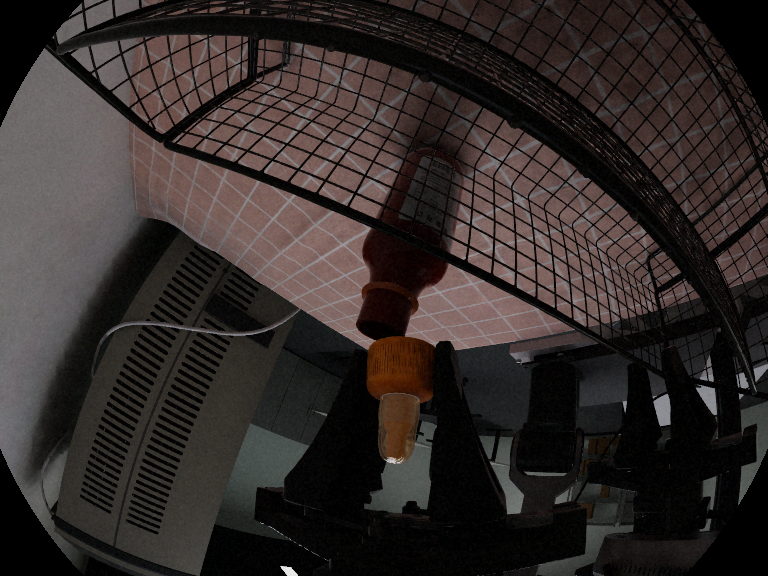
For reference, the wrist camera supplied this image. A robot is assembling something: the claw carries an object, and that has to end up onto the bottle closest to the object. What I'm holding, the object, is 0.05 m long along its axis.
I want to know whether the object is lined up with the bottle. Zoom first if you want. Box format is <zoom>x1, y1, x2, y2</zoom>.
<zoom>290, 270, 500, 480</zoom>
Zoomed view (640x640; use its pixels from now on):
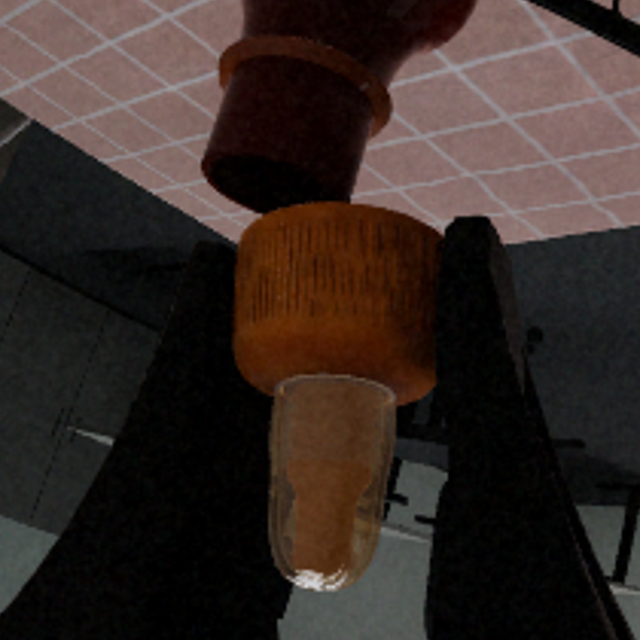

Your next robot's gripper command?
Tilt the object's tail end 9 degrees to the left and 8 degrees further from the camera, pivoting on its leading end. Move the object 13.7 mm to the left and 3.8 mm further from the camera. Then push it straight on.

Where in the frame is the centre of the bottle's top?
x=272, y=190

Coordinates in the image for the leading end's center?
x=346, y=255

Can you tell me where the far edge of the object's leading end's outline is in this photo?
x=330, y=297

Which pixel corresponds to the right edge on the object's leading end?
x=450, y=269

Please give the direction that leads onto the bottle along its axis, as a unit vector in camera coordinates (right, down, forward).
[0.28, -0.81, 0.52]

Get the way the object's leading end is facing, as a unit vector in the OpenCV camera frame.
[0.11, -0.77, 0.63]

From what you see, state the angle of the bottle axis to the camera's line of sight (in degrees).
67 degrees

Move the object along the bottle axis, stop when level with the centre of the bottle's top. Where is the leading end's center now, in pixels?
x=359, y=206
